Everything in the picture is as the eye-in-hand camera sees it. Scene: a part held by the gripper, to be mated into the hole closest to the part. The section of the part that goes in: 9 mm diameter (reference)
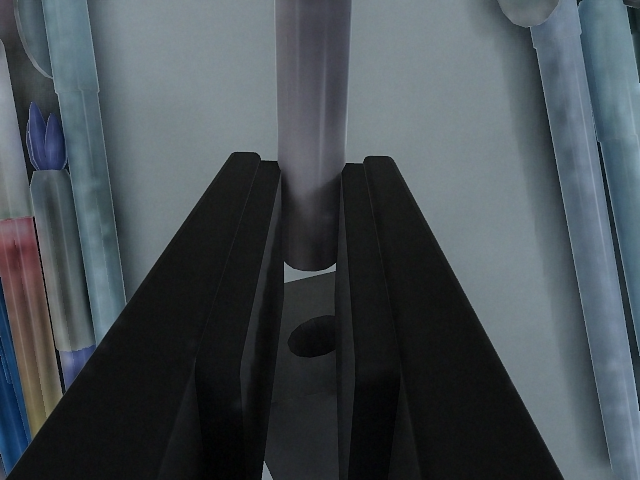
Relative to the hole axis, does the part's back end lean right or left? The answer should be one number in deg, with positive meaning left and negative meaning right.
-17
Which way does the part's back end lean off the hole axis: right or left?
right
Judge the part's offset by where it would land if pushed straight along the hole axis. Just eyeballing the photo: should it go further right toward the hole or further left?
It should go further left.
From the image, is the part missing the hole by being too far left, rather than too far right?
No
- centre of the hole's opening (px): (318,335)
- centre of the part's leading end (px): (310,259)
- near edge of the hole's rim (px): (324,354)
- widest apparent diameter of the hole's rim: 65 px
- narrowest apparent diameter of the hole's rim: 38 px
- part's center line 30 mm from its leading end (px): (313,35)
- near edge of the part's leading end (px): (315,274)
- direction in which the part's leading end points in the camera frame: [-0.02, 0.91, 0.42]
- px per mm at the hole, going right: 6.5
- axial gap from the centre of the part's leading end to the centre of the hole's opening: 13.2 mm
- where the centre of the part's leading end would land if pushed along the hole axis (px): (333,332)
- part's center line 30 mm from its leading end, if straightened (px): (240,46)
